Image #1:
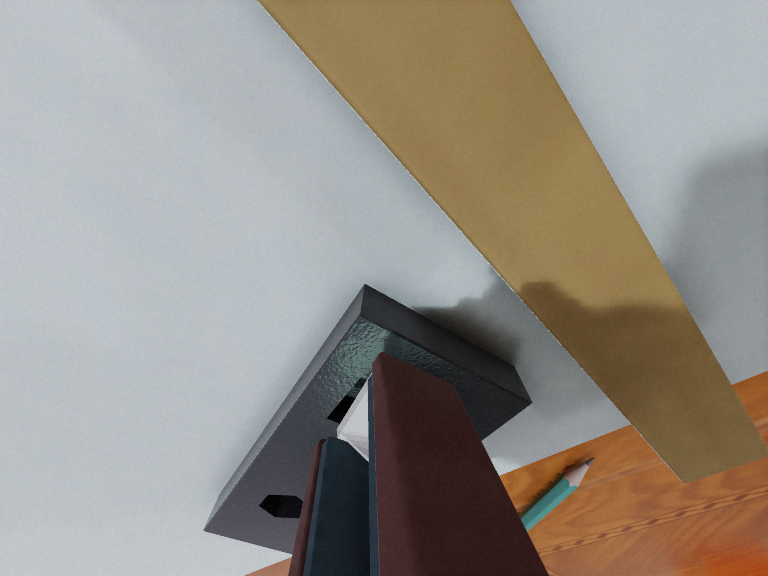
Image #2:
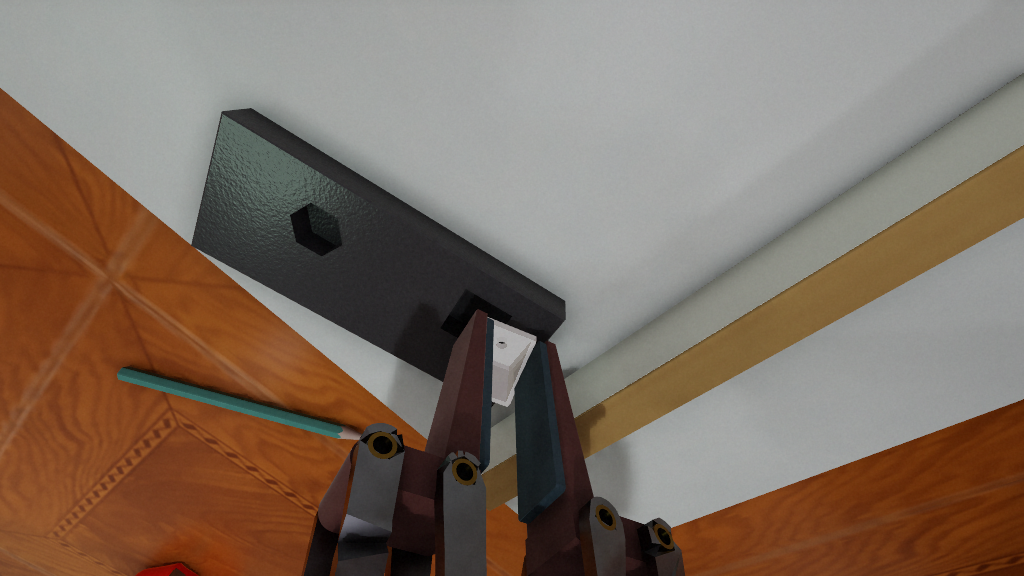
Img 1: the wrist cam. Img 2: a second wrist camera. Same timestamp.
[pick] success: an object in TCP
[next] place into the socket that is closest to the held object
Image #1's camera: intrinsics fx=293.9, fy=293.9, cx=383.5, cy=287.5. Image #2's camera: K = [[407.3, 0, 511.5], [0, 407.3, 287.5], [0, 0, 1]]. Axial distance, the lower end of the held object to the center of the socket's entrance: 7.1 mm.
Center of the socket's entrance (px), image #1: (375, 412)
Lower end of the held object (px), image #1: (390, 408)
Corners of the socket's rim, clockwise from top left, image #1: (360, 377), (425, 406), (387, 442), (326, 418)
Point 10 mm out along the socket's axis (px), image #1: (373, 443)
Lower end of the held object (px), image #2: (500, 343)
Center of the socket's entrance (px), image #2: (475, 322)
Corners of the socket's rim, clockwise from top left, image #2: (465, 288), (512, 316), (484, 353), (440, 328)
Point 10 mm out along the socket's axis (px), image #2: (470, 336)
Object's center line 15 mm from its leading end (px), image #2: (496, 373)
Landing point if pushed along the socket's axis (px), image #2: (502, 333)
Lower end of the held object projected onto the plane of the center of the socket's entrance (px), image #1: (390, 387)
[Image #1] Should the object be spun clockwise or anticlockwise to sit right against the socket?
clockwise
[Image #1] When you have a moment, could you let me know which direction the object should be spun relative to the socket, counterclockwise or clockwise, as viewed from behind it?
Clockwise
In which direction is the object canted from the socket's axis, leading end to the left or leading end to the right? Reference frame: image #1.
Left
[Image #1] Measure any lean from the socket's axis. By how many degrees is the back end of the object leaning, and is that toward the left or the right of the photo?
14°, toward the right.
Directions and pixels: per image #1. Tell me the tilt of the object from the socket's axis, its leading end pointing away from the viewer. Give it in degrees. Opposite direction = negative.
2
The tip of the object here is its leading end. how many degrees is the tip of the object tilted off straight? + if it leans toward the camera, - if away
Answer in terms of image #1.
-2°
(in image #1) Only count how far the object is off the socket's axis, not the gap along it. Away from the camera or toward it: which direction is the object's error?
Toward the camera.
